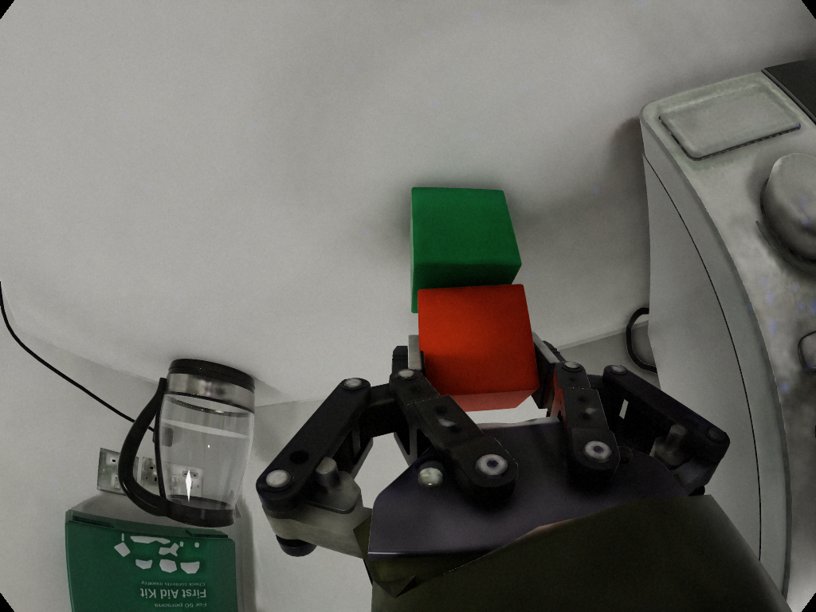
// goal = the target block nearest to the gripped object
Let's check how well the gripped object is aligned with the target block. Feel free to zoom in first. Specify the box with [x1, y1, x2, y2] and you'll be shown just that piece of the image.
[330, 200, 580, 450]
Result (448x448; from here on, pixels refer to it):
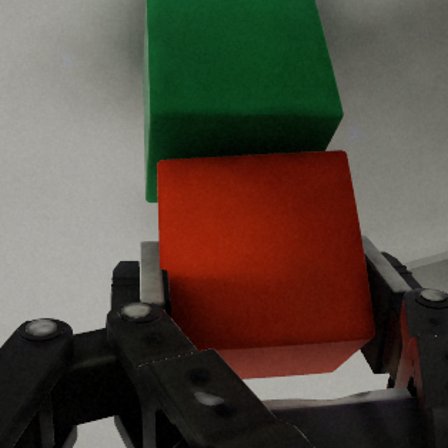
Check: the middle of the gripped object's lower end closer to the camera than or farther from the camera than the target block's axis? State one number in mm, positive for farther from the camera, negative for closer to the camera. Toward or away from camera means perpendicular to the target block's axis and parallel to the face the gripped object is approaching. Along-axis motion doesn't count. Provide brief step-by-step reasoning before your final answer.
Leading end at [247, 195], target block at [236, 164]
Gap along the axis ≈ 4.6 mm
Pushed straight on, it lands at [246, 181]
Its miss has a component of 17.2 px farther from the camera
Scale that way ≈ 1.67 px/mm
Offset = 17.2 / 1.67 = 10.3 mm
=> 10.3
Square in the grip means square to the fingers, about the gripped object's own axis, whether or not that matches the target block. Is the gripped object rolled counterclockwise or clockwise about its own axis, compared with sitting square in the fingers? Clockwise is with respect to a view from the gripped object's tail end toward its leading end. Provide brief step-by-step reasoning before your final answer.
Across its leading end, its midline runs from [162, 199] to [330, 190]
Square in the fingers, that would run from [162, 196] to [329, 193]
So it's rolled about 5° counterclockwise
=> Counterclockwise
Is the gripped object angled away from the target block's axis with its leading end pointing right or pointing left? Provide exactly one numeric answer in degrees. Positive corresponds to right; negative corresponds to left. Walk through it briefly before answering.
Leading end at [247, 195]
30 mm back along its center line: [256, 294]
If it were straight, that would be at [257, 293]
The difference has a component of 0.7 px left
At about 3.68 px/mm, that's 0.7 / 3.68 = 0.2 mm
Its tail end leans asin(0.2 / 30) = 0° that way
=> 0
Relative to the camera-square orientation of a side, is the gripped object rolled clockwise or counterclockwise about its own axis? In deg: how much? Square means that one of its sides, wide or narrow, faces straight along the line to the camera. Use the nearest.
6° clockwise
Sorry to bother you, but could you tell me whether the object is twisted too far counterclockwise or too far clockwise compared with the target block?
Counterclockwise
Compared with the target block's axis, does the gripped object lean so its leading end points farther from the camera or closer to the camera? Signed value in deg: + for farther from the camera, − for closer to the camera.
-1
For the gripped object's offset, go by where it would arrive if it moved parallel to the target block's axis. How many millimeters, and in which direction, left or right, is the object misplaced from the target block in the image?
2.5 mm, right
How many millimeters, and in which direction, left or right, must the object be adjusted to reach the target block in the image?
2.5 mm, left
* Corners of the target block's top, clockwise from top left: [149, 113], [346, 115], [299, 203], [144, 204]
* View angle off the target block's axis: 61°
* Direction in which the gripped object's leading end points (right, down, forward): [-0.01, -0.89, 0.45]
